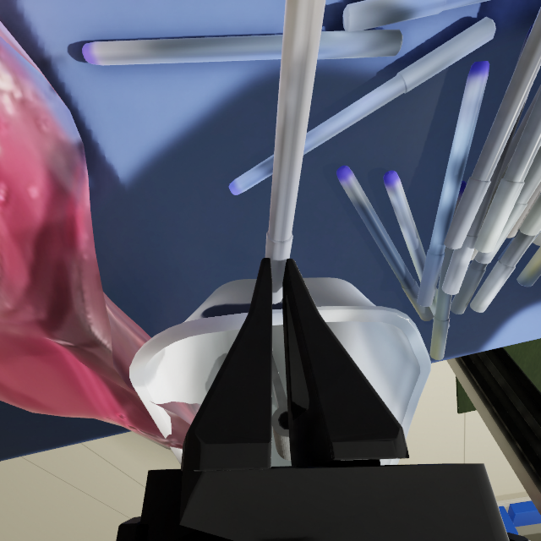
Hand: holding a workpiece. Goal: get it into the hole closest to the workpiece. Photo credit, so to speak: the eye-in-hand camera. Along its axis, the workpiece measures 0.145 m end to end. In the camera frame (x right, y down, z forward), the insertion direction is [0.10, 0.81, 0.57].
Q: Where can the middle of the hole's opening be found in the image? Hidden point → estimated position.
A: (287, 420)

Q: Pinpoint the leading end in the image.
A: (272, 297)

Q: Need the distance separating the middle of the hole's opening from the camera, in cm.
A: 24.0 cm

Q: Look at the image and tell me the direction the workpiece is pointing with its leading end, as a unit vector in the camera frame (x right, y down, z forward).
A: [-0.06, 0.66, 0.75]

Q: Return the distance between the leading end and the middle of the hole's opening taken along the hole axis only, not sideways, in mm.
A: 109.2 mm

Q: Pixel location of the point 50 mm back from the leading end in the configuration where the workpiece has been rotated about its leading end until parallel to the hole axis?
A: (260, 203)

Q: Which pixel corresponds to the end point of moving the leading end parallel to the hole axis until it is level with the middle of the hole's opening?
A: (287, 416)

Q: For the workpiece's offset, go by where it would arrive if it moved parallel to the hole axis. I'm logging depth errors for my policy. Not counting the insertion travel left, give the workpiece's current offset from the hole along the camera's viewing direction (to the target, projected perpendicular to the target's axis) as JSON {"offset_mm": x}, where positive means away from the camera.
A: {"offset_mm": 2.4}

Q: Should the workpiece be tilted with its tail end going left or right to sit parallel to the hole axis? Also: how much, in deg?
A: left, 8°

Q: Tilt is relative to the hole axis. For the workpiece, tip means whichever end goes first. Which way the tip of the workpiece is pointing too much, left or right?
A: It points too much to the left.

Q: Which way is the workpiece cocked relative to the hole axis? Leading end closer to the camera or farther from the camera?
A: farther

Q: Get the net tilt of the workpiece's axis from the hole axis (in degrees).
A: 16°
